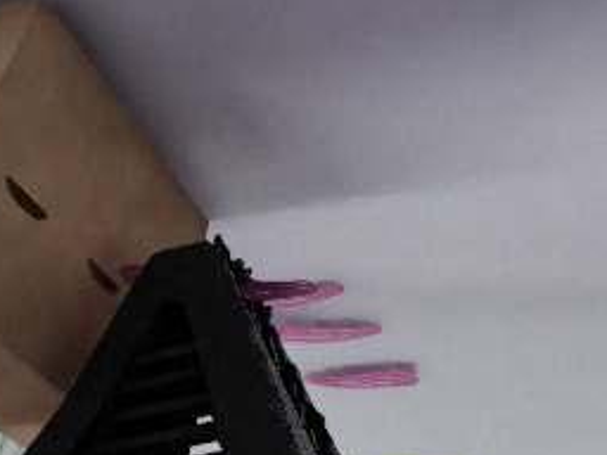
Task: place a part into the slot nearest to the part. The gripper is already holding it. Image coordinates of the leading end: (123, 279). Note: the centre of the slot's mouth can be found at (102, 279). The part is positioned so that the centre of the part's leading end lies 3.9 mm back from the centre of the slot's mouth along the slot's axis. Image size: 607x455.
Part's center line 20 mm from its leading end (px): (201, 285)
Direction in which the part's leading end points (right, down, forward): [-0.88, 0.08, 0.47]
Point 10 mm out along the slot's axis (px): (142, 275)
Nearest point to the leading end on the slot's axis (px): (118, 277)
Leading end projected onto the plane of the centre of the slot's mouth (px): (107, 280)
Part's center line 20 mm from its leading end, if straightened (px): (205, 271)
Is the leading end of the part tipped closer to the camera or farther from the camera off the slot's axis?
Farther
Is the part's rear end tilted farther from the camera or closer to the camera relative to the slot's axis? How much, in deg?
5° closer
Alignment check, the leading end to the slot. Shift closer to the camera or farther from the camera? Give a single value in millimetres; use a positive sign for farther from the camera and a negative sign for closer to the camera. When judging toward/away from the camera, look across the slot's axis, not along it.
-1.9
